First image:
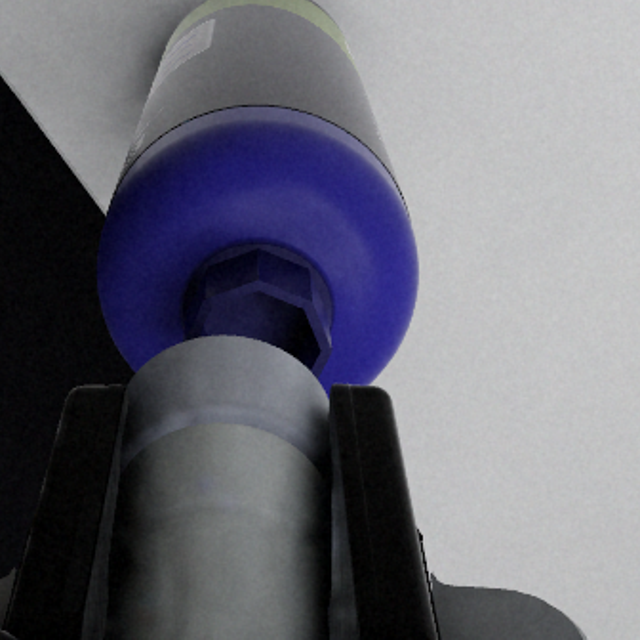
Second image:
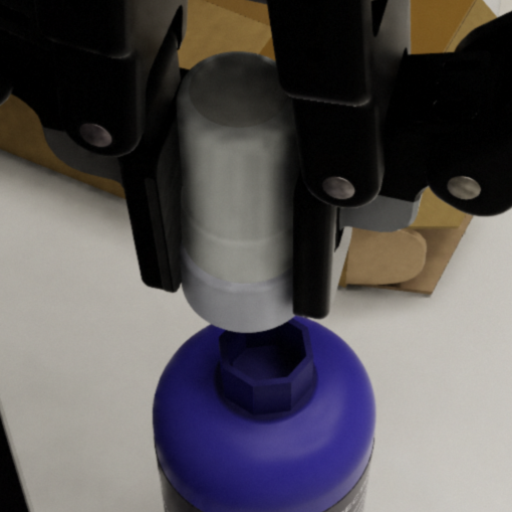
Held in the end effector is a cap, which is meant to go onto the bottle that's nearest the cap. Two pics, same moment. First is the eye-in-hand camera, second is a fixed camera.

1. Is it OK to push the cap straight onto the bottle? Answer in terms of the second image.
Not yet. Tilt the cap's back end 5° further from the camera, pivoting on its leading end. Shift the cap 3.4 mm to the right and 1.5 mm nearer to the camera. Then guide it straight on.
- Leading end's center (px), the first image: (225, 426)
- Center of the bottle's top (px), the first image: (256, 348)
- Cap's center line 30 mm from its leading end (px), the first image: (217, 622)
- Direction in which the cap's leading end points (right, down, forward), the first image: [0.03, -0.40, 0.92]
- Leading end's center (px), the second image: (248, 278)
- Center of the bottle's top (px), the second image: (266, 346)
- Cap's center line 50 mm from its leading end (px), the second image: (239, 96)
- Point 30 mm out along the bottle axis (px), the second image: (266, 252)
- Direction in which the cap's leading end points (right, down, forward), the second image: [-0.11, 0.53, 0.84]
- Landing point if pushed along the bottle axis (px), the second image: (249, 341)
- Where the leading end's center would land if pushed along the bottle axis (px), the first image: (229, 344)
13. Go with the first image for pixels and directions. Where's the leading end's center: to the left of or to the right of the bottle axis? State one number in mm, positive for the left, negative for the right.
3.7
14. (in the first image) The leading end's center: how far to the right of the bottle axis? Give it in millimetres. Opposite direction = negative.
-3.7
